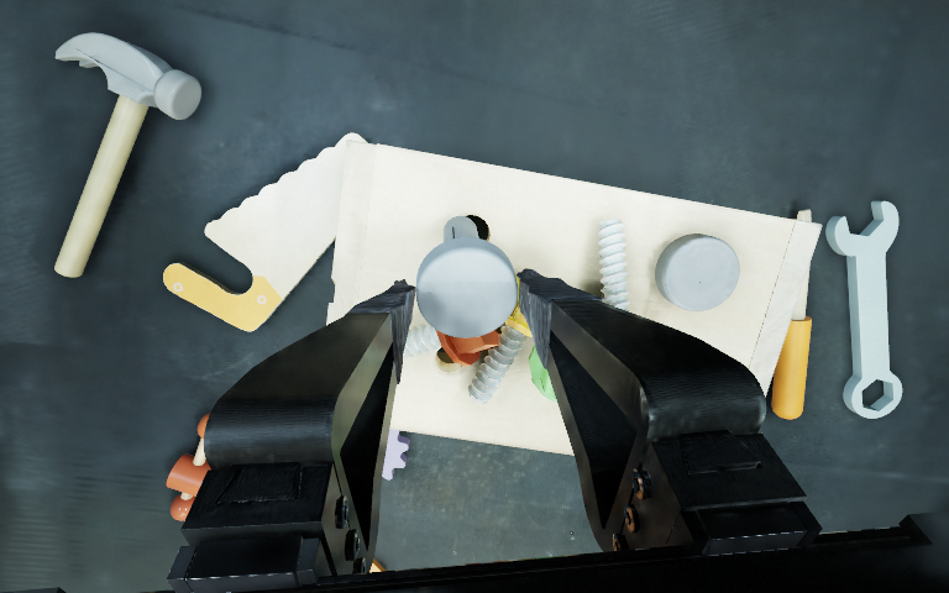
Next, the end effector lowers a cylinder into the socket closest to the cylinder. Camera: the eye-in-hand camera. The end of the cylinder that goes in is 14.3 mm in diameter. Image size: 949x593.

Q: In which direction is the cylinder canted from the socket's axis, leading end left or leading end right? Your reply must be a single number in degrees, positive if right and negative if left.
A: -2.6

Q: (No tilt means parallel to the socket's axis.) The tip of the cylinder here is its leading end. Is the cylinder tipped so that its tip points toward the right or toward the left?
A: Its tip points toward the left.

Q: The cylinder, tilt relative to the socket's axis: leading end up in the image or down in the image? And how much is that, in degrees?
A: 17.0 degrees up

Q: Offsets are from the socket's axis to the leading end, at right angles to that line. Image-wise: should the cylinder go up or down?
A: Down

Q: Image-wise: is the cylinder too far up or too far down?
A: Too far up

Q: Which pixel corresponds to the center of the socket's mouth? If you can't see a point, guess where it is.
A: (471, 234)

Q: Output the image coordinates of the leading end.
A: (460, 231)

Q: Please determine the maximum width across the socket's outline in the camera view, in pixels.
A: 38

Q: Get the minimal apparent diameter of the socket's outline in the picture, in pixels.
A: 37

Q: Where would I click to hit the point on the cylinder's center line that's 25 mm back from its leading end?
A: (462, 257)

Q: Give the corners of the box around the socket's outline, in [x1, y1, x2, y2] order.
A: [452, 214, 490, 253]

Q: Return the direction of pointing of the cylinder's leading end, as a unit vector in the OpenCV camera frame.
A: [-0.07, -0.50, 0.87]

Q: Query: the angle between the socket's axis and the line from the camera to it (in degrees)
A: 5.2

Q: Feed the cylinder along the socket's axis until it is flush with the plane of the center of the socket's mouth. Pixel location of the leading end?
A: (460, 230)

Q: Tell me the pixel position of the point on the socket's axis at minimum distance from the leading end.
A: (471, 235)
